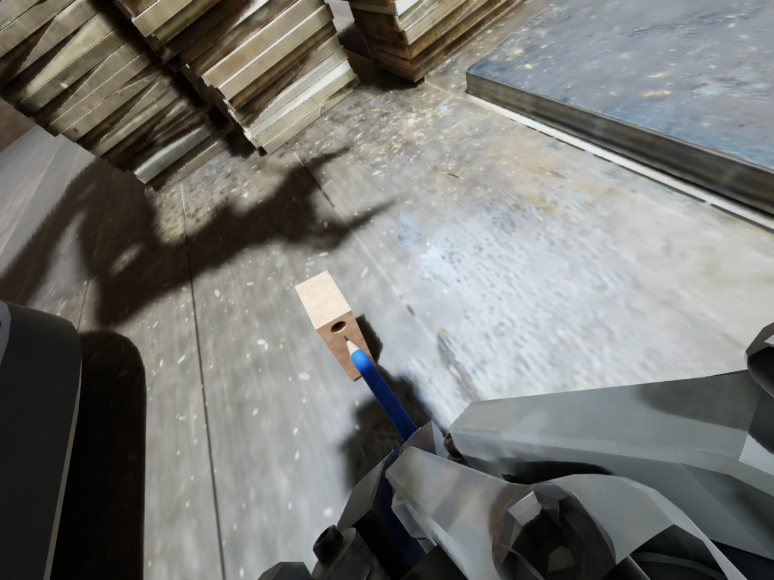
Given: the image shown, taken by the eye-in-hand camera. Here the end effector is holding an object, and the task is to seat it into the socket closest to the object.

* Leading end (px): (344, 336)
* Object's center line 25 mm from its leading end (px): (370, 374)
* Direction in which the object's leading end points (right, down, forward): [-0.57, -0.63, 0.53]
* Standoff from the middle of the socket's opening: 0.1 mm
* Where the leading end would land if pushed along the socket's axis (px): (344, 336)
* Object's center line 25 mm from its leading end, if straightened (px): (366, 375)

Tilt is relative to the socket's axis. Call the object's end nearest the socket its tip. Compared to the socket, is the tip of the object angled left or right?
Left.

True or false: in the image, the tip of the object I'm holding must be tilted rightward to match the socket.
True

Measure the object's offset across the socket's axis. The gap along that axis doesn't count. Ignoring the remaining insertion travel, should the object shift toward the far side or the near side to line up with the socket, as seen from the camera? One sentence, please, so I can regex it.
It should shift toward the near side.

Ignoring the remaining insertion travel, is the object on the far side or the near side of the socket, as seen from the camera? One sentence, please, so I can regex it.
It is on the far side.

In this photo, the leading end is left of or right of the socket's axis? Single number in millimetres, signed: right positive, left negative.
0.4
